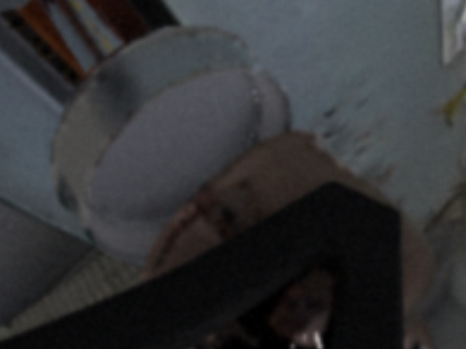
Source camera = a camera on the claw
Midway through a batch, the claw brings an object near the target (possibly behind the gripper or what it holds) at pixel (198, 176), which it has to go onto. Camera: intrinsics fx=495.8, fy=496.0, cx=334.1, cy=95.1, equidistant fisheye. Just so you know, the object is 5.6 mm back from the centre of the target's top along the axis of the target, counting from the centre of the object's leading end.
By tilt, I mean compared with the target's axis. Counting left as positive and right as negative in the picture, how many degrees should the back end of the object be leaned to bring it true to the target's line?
1.9°

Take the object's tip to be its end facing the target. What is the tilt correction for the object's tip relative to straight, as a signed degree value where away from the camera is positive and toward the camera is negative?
+6.6°

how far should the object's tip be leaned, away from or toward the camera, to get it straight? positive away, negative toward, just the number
+6.6°

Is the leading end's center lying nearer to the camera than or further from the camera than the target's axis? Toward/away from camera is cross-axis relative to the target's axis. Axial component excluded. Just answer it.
Further

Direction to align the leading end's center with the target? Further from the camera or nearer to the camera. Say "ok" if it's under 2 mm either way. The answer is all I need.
Nearer

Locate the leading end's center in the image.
[239, 225]

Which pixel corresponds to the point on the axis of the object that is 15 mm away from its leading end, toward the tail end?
[285, 271]

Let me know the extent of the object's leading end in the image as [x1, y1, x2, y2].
[139, 129, 325, 307]

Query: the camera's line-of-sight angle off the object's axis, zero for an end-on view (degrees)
69.2

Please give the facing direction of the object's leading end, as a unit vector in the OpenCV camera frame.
[-0.72, -0.58, 0.39]

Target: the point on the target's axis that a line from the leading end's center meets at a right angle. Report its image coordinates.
[213, 193]

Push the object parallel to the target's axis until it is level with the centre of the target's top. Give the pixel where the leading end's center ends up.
[225, 209]
